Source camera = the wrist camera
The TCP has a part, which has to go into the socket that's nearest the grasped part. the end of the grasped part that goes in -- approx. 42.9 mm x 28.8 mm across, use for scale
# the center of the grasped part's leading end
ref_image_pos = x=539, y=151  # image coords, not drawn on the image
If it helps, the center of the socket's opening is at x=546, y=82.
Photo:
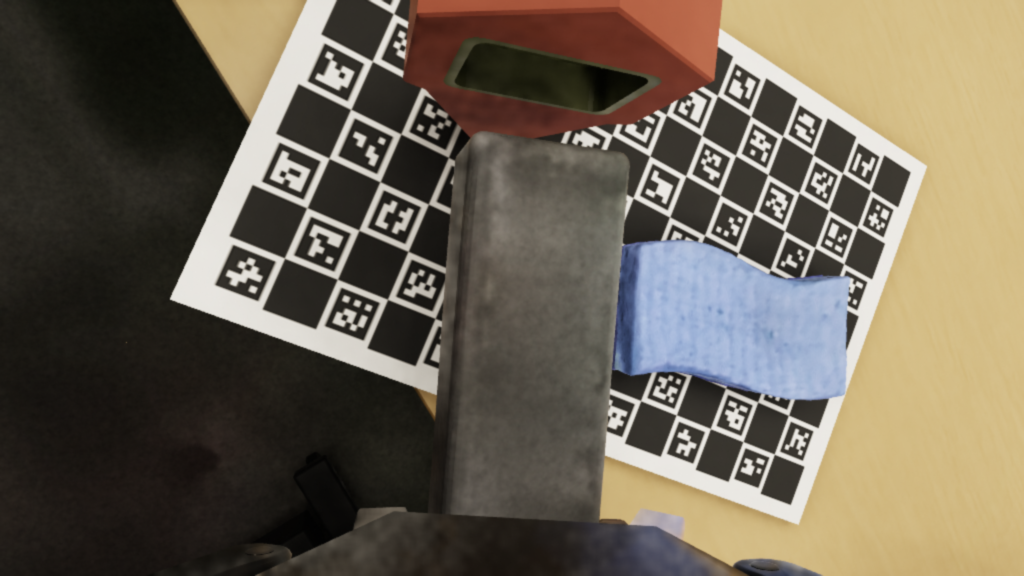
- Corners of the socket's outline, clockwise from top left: x=474, y=39, x=653, y=79, x=600, y=113, x=452, y=84
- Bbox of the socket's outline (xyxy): [452, 39, 653, 113]
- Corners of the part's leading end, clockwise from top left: x=473, y=126, x=631, y=151, x=591, y=170, x=457, y=150
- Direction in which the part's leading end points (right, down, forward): [0.09, -1.00, -0.01]
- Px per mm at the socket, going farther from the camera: 1.4
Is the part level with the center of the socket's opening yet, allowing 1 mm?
No
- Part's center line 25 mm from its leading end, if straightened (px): x=530, y=242
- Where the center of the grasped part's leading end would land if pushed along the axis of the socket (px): x=545, y=89
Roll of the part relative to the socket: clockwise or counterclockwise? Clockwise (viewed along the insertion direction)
Counterclockwise
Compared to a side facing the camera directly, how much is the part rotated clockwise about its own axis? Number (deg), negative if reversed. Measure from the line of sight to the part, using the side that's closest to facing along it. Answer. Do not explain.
16
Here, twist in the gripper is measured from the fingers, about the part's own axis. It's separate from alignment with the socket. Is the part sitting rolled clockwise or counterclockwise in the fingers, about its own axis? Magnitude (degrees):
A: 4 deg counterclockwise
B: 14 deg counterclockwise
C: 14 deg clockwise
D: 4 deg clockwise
C
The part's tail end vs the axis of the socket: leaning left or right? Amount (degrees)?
1 deg right
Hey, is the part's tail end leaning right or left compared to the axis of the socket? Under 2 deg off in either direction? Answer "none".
none
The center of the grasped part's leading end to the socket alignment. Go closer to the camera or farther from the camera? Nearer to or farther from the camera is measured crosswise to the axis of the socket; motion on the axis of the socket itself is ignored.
Closer
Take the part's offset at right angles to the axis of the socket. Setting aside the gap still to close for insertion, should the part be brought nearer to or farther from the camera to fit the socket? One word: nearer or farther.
nearer
